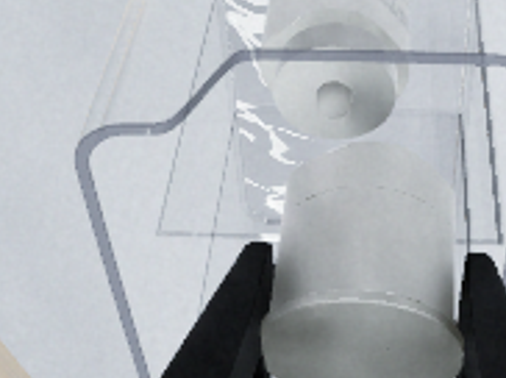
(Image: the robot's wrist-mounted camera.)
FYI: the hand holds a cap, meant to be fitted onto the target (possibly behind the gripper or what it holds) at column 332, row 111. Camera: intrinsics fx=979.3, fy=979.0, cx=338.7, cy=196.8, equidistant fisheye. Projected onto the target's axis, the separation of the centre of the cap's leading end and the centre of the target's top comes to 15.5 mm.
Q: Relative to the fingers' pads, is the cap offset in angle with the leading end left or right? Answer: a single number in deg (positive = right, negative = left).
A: 0
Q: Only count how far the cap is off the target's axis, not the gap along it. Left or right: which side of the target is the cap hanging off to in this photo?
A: right
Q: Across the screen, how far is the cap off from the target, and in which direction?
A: 6 mm to the right
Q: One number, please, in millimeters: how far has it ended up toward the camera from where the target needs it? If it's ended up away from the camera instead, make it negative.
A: -2 mm
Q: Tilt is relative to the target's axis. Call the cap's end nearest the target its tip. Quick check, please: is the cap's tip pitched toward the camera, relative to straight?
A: Yes
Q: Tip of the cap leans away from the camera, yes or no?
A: No
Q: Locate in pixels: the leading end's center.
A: (369,197)
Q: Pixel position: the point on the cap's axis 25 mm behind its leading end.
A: (360,349)
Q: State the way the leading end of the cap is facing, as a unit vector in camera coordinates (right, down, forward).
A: [0.07, -0.78, 0.63]
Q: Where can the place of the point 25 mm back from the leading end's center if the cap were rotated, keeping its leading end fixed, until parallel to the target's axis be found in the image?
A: (364,342)
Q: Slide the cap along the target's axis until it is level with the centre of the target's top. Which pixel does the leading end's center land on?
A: (372,124)
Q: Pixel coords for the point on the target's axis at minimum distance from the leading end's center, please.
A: (326,184)
